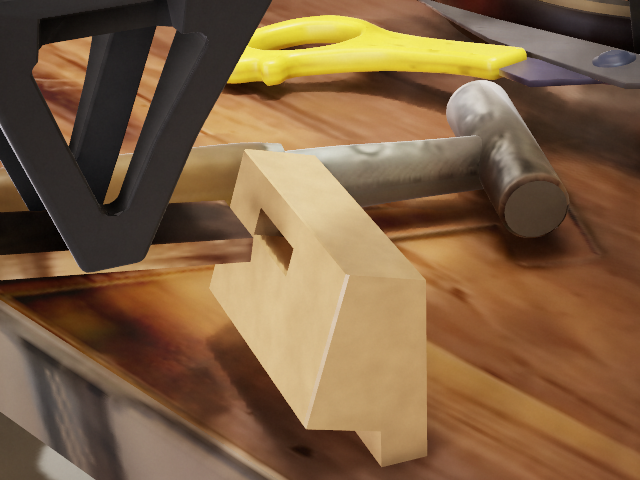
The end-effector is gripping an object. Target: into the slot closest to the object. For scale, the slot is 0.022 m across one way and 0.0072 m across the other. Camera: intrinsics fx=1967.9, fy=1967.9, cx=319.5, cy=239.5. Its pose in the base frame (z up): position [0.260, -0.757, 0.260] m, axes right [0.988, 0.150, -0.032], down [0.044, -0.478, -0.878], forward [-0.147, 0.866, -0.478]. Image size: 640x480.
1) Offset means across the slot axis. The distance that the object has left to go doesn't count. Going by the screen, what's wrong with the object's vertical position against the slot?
It's high

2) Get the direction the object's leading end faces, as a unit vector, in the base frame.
[0.84, 0.51, -0.17]

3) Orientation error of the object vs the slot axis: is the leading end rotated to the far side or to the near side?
Near side

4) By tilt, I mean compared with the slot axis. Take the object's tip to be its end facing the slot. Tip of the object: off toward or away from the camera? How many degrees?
Toward, 2°

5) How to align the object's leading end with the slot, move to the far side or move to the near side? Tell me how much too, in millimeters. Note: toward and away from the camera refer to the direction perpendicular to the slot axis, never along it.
1 mm to the near side

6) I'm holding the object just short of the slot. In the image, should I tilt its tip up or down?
Down

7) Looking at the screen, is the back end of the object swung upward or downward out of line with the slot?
downward

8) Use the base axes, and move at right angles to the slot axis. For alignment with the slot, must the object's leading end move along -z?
Yes

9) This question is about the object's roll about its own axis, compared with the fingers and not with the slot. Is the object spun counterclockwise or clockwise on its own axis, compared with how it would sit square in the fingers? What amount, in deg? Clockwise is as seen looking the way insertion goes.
1° counterclockwise

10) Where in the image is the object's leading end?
[238, 230]

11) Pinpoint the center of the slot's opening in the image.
[273, 241]

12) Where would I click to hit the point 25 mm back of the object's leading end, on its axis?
[135, 236]

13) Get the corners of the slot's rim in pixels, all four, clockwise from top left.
[260, 207], [293, 248], [286, 276], [253, 234]

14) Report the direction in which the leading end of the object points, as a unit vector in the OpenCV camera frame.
[0.92, -0.06, 0.40]

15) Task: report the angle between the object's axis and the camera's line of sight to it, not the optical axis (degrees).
69

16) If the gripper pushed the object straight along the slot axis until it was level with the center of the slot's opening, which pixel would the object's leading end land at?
[272, 233]

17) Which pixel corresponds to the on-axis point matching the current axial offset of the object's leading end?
[239, 238]
